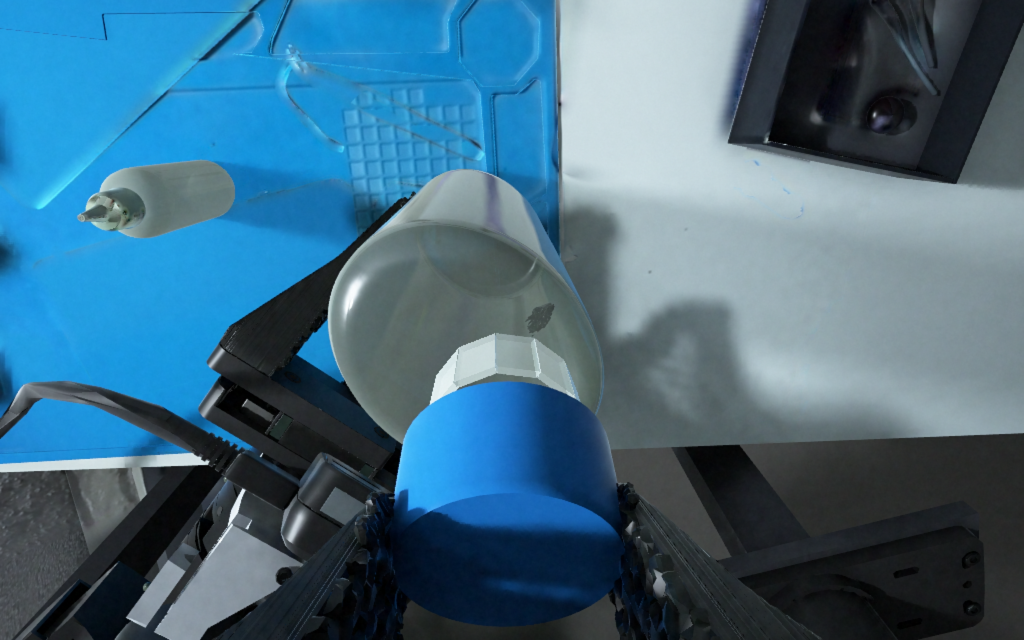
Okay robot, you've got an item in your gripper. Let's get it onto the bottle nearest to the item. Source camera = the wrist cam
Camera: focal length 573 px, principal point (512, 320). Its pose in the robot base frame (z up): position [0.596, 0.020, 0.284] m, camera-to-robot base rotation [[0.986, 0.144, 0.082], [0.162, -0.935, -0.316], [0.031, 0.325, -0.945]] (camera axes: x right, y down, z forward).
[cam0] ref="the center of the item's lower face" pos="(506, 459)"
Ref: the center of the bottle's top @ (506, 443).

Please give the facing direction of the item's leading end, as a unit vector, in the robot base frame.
[-0.04, 0.28, -0.96]
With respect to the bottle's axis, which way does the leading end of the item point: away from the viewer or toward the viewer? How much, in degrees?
toward, 16.6°
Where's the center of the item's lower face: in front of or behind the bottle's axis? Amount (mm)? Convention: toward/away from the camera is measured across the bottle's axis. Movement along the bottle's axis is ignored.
in front, 0.3 mm
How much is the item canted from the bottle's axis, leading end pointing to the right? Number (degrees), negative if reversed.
0.8
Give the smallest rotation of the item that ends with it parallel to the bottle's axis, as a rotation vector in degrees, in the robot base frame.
[-16, -2, 0]
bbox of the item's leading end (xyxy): [402, 381, 609, 521]
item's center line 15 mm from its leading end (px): (507, 530)
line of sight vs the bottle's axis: 31.1°
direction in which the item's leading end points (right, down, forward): [-0.02, -0.58, 0.81]
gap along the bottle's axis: 6.2 mm
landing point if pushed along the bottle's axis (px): (505, 441)
